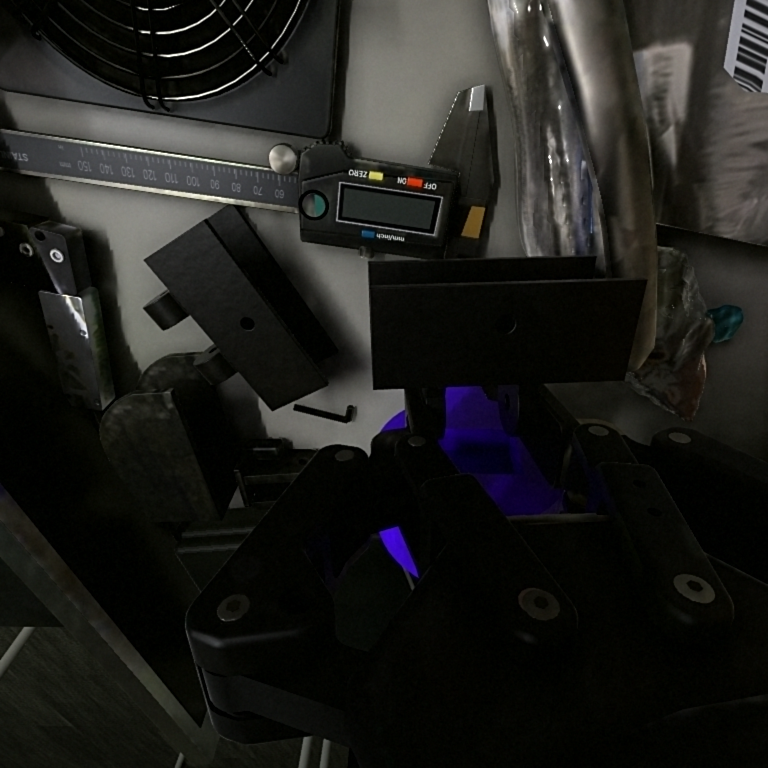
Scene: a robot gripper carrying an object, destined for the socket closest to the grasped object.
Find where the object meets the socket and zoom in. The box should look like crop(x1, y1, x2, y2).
crop(230, 250, 610, 630)
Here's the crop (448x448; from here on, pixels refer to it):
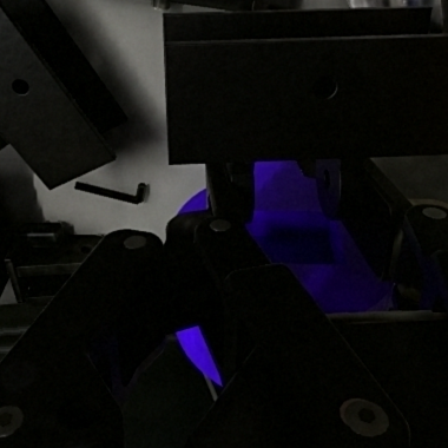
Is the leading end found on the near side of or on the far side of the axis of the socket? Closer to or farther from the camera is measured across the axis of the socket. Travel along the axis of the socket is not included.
Near side
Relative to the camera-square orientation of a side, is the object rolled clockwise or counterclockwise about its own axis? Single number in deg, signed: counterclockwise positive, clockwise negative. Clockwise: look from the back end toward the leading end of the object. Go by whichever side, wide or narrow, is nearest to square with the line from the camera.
14
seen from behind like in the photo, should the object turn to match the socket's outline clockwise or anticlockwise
clockwise
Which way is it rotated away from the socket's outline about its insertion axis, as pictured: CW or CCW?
CCW
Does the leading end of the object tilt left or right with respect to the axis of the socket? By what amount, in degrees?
1 degree right
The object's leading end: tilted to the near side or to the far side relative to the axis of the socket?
Near side
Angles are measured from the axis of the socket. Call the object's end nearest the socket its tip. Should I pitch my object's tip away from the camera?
Yes.
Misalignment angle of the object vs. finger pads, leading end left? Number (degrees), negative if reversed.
0
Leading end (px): (285, 215)
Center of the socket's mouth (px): (281, 235)
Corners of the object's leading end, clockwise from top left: (223, 207), (338, 203), (350, 224), (227, 229)
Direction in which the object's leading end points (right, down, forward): [0.02, 0.89, 0.45]
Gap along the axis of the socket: 15 mm
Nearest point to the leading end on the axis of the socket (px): (284, 198)
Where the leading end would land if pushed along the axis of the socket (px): (281, 253)
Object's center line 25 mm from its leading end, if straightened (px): (291, 145)
